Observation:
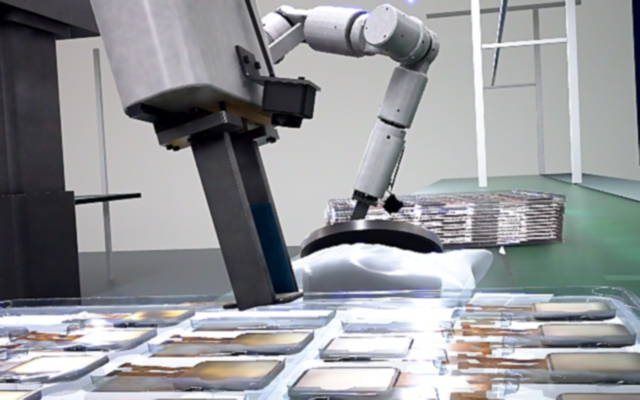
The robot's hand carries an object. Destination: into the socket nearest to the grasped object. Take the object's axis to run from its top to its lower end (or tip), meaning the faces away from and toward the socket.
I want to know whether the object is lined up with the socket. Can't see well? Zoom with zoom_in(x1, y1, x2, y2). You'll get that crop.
zoom_in(150, 150, 400, 400)
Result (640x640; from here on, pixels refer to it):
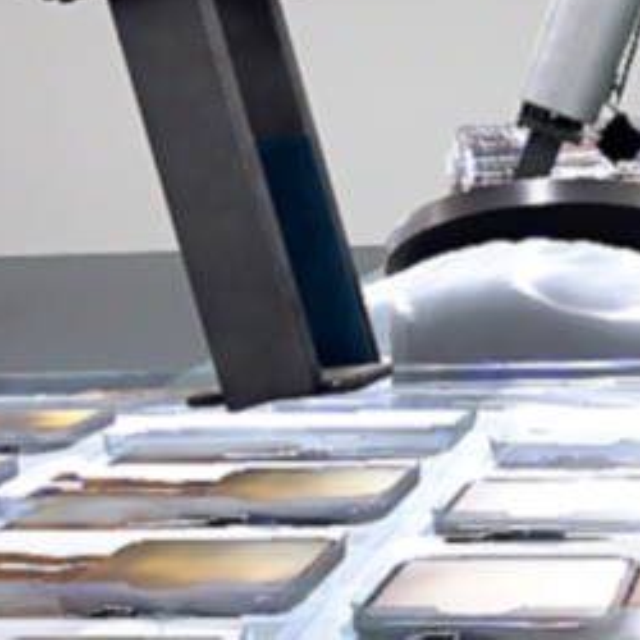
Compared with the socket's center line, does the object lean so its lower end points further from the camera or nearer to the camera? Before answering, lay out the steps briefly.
If it were straight, the object would be seen about 80° from end-on
It's seen about 85° from end-on
Its top leans 85 - 80 = 5° further from the camera, so its lower end points nearer to the camera
Answer: Nearer
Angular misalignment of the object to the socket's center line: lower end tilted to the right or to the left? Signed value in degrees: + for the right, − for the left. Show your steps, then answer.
Lower end at [292, 391]
10 mm back along its center line: [286, 344]
If it were straight, that would be at [290, 344]
The difference has a component of 3.0 px to the left
At about 4.72 px/mm, that's 3.0 / 4.72 = 0.6 mm
Its top leans asin(0.6 / 10) = 3° that way, so its lower end points to the right
Answer: 3
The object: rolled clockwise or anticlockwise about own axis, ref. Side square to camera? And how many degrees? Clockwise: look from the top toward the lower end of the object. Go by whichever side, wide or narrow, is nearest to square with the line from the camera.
19° clockwise
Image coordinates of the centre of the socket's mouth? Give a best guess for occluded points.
[290, 417]
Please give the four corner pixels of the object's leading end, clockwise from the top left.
[179, 410], [235, 389], [399, 372], [356, 393]
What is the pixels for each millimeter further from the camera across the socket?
0.9
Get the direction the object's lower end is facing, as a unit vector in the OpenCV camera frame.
[0.12, 0.99, -0.03]
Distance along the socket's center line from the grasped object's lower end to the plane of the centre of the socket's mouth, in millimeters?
5.0 mm
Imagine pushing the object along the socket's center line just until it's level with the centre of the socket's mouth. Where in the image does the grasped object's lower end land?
[293, 414]
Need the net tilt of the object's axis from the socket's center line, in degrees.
6
